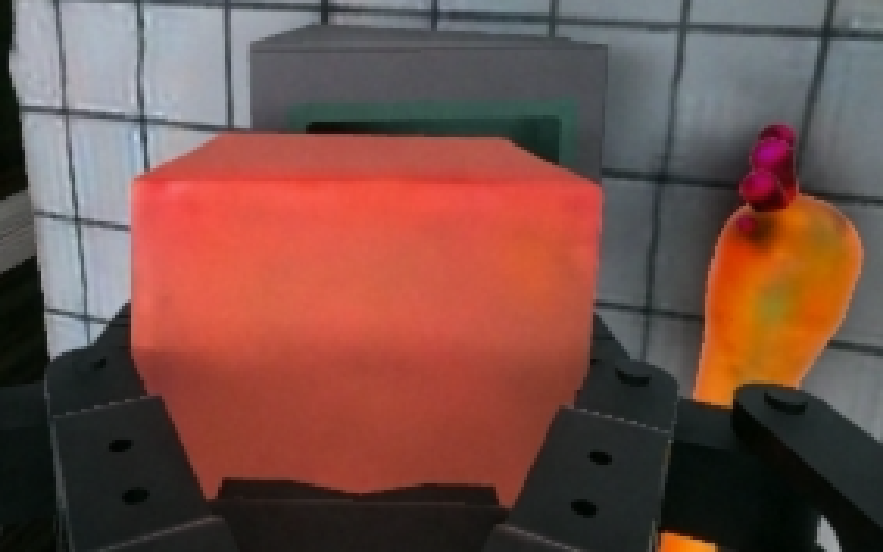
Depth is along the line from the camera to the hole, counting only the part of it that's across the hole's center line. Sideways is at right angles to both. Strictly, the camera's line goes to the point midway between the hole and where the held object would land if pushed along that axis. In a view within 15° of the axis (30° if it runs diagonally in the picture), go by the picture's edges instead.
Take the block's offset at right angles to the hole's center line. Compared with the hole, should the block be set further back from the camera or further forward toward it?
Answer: Further back
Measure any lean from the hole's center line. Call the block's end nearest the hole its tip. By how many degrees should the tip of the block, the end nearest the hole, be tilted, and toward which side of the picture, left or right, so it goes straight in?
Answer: 5° to the left
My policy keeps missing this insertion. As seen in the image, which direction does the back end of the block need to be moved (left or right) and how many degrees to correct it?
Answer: Right, 5 degrees
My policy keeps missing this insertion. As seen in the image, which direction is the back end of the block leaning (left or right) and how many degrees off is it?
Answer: Left, 5 degrees
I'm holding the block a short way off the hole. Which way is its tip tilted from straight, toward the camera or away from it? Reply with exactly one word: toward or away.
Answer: away
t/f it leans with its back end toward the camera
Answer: true
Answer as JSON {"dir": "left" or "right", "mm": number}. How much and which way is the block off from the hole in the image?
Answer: {"dir": "left", "mm": 20.7}
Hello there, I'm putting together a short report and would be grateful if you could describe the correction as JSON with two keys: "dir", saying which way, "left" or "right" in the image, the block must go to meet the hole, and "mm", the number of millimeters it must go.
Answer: {"dir": "right", "mm": 20.7}
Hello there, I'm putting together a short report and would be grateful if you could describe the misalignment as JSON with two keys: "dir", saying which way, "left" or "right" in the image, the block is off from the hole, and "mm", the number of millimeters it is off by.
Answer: {"dir": "left", "mm": 20.7}
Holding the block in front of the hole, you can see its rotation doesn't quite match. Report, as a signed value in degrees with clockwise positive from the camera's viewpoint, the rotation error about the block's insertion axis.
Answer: +2 degrees
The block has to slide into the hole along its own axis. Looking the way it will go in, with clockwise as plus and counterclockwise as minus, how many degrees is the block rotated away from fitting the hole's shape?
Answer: +2°
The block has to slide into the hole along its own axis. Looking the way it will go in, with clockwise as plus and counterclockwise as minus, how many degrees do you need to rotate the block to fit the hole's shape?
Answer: -2°
